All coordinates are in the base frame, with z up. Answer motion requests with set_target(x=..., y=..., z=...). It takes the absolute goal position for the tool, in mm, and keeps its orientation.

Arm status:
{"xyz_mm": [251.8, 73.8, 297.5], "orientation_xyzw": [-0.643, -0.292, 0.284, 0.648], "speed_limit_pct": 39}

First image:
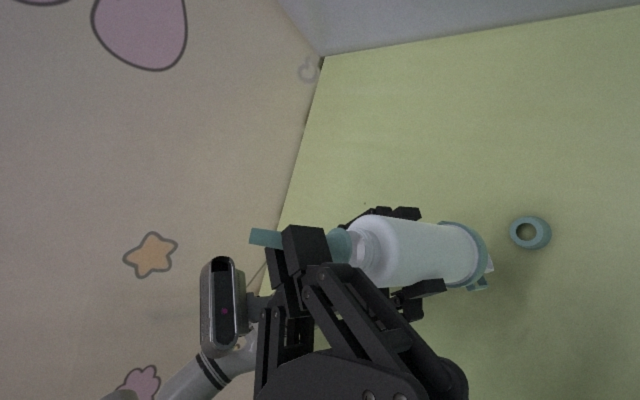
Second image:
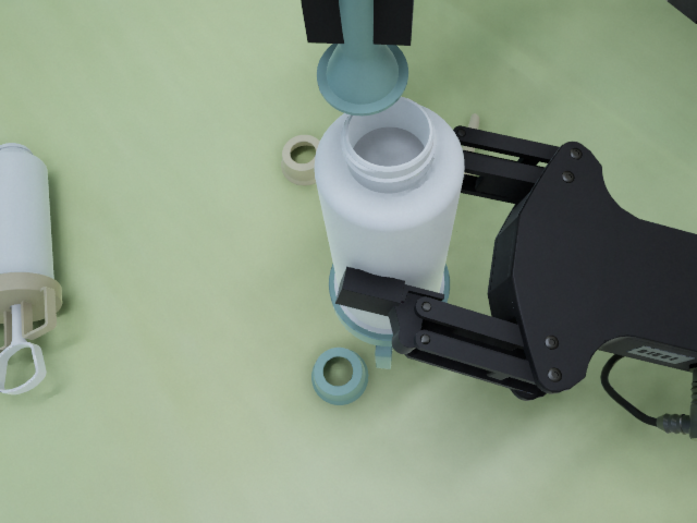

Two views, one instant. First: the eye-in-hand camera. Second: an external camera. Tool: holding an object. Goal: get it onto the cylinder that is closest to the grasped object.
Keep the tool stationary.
set_target(x=251.8, y=73.8, z=297.5)
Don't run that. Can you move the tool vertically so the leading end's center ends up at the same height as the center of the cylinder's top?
set_target(x=251.8, y=73.8, z=280.5)
